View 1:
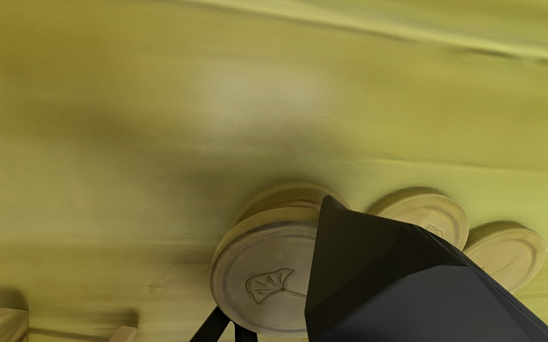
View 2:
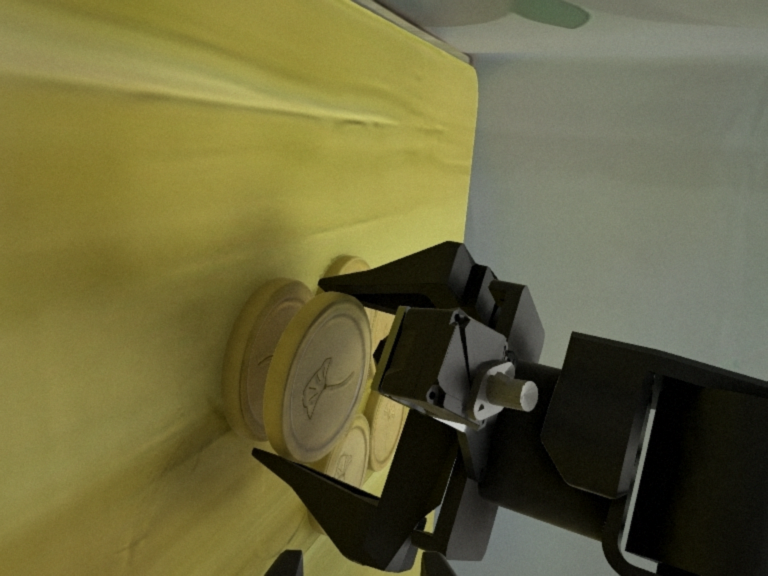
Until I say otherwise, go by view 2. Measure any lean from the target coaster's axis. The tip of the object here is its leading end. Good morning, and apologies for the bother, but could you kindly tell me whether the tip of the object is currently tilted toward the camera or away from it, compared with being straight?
Away
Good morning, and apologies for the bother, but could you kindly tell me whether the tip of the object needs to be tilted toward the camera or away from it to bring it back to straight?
Toward
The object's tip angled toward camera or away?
away
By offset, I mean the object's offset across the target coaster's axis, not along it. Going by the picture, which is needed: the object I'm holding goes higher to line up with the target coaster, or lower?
higher
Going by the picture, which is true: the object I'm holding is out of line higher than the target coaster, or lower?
lower
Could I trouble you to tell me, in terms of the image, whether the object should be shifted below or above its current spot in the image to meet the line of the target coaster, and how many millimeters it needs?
Above, 3.4 mm
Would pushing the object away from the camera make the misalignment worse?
No
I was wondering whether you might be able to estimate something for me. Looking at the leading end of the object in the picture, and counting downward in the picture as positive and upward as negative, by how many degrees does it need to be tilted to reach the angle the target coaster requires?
+3°
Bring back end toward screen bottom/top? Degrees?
Toward screen top, 3°
